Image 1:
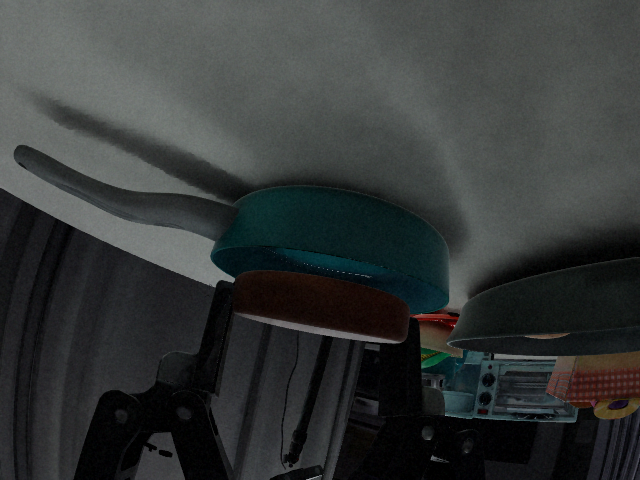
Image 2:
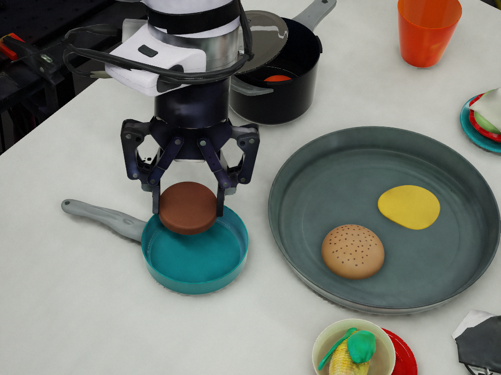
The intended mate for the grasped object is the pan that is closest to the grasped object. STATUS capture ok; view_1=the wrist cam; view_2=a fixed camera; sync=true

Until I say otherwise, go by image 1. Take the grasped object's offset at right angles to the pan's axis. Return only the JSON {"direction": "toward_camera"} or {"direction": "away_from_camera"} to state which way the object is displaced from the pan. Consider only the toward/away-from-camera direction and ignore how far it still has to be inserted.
{"direction": "toward_camera"}
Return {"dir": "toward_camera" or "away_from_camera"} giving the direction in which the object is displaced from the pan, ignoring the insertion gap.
{"dir": "toward_camera"}
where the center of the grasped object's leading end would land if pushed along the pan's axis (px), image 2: [188, 216]
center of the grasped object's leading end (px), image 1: [324, 294]
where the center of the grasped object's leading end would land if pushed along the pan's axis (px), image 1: [328, 274]
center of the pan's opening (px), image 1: [326, 290]
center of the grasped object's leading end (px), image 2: [188, 211]
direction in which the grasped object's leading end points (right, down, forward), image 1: [0.18, -0.93, 0.34]
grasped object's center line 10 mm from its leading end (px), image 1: [319, 321]
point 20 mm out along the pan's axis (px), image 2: [194, 228]
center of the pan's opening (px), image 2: [194, 239]
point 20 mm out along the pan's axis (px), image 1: [318, 331]
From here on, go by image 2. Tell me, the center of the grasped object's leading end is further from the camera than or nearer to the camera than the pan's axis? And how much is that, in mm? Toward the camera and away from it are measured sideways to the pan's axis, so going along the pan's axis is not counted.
further, 31.9 mm
